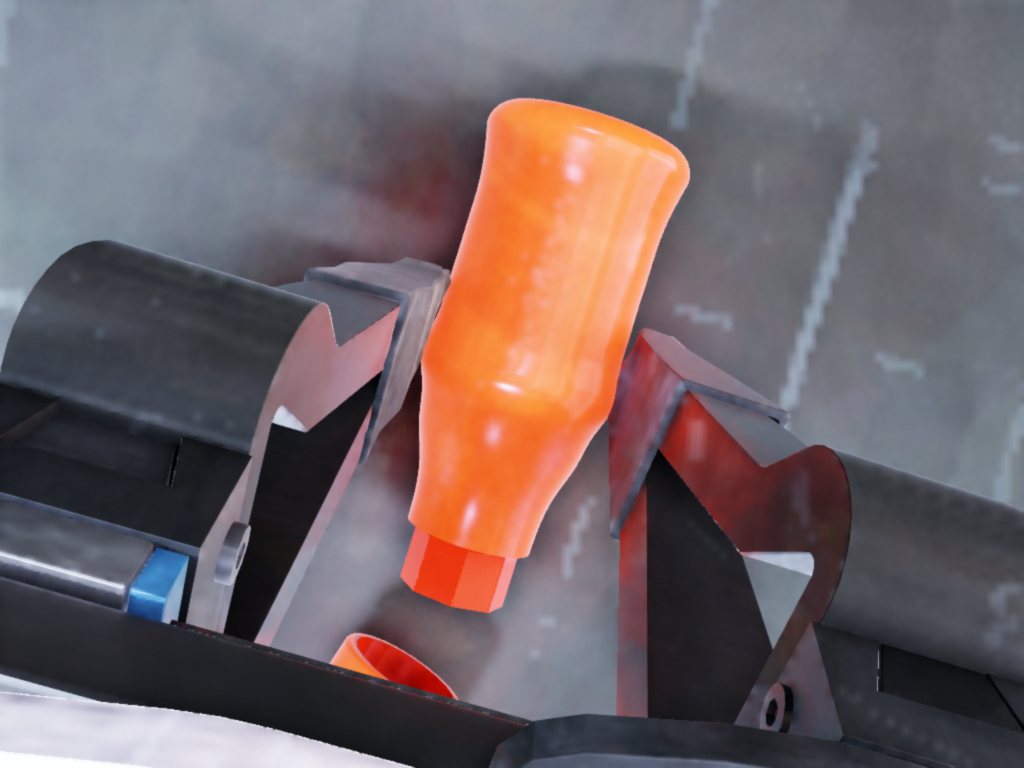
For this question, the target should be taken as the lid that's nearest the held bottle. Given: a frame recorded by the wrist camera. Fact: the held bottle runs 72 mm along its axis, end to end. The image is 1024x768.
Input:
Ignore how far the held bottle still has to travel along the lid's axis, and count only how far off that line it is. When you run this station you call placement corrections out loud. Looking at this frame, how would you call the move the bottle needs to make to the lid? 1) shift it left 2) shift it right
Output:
2

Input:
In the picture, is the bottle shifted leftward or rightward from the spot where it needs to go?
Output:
It's shifted leftward.

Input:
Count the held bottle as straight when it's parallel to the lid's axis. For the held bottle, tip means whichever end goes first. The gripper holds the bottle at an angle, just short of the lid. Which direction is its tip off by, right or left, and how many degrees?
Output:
Right, 16 degrees

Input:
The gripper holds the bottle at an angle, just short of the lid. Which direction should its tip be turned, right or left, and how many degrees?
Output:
Left, 16 degrees

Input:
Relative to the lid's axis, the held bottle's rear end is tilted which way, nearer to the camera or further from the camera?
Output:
nearer

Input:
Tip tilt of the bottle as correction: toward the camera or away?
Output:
As correction, the tip should be tilted 6° toward the camera.

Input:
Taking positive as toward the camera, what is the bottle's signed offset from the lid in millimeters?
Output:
-1.3 mm

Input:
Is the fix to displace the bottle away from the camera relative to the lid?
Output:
No

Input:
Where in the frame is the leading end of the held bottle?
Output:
[451, 591]

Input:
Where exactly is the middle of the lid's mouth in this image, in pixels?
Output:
[405, 671]

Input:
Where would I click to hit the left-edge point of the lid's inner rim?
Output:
[357, 638]

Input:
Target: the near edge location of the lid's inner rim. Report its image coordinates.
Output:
[396, 685]

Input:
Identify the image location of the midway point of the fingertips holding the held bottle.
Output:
[528, 336]

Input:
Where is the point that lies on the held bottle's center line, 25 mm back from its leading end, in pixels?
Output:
[500, 433]

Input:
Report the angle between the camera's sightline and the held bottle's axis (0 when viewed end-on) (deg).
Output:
75

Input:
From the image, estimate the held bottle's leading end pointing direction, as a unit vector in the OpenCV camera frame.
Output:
[-0.30, 0.95, 0.07]

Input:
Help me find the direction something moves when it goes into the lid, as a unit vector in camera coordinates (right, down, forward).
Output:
[-0.55, 0.84, -0.01]

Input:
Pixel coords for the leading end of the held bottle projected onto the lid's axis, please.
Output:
[455, 596]

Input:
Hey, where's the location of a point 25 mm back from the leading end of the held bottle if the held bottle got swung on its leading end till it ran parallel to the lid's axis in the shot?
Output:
[542, 451]

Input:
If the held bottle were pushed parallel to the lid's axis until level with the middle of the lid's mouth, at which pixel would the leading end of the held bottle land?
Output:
[402, 666]
